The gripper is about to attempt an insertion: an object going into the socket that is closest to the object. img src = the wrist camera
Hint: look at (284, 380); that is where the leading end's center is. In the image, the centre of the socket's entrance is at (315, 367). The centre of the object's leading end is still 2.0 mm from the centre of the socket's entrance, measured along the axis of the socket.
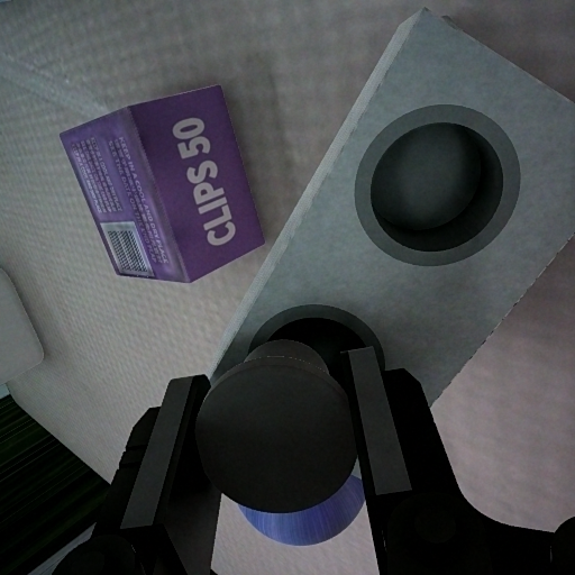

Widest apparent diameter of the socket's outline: 111 px
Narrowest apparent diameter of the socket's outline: 95 px
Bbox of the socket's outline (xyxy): [260, 317, 370, 412]
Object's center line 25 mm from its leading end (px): (276, 437)
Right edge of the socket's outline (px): (370, 373)
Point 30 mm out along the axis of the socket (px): (310, 454)
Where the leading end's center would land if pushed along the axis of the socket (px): (285, 375)
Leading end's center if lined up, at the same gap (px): (315, 371)
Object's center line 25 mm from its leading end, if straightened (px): (273, 453)
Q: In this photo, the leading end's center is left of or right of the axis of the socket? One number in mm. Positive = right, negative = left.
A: -6.8
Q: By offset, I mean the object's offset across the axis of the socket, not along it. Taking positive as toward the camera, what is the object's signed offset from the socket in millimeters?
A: -3.3 mm
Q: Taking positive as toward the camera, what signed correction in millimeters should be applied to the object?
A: +3.3 mm
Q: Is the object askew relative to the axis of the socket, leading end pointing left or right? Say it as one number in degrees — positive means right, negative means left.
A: -0.6
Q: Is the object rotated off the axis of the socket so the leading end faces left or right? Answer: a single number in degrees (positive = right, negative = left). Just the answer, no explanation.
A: -0.6
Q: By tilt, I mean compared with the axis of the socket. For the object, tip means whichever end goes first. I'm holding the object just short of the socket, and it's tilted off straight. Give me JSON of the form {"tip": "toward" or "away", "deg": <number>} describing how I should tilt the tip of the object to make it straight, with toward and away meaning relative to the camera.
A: {"tip": "toward", "deg": 8.4}
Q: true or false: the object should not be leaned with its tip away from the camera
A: true
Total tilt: 8.4°
